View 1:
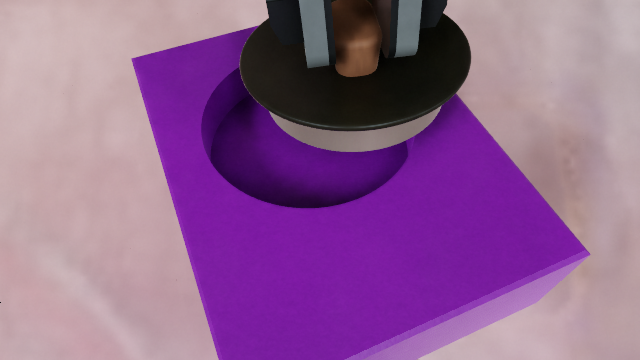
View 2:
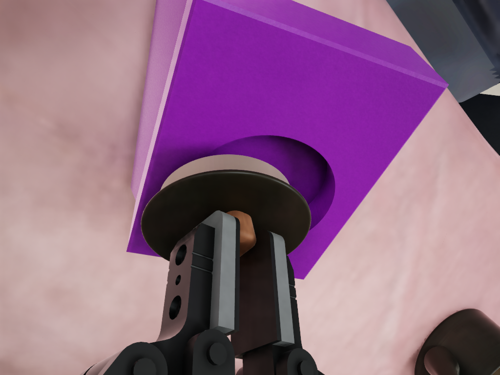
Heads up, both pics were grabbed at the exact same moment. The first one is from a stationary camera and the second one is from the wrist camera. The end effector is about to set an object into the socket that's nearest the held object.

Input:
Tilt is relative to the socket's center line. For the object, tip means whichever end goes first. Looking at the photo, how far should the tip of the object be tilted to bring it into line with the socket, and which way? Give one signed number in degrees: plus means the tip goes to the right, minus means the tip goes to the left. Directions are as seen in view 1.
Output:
-4°
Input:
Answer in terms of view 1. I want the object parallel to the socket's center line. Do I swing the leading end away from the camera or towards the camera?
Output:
Away
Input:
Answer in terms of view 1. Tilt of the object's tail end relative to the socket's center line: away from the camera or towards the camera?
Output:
Away
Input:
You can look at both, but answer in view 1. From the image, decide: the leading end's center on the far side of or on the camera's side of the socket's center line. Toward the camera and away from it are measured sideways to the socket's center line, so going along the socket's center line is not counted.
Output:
Far side
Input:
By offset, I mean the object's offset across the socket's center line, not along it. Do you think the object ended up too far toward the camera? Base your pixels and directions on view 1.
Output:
No
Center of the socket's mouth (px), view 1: (308, 117)
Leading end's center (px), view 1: (353, 89)
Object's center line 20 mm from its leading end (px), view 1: (352, 26)
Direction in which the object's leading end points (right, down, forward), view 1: [0.07, 0.65, 0.76]
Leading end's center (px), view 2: (226, 201)
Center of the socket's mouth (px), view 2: (259, 199)
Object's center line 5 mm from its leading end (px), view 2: (226, 211)
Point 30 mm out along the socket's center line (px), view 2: (269, 258)
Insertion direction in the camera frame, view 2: [-0.09, -0.66, 0.75]
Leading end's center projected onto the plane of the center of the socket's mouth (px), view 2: (225, 192)
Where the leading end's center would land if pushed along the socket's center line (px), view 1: (352, 102)
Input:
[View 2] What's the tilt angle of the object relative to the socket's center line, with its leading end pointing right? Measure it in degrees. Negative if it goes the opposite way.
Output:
1
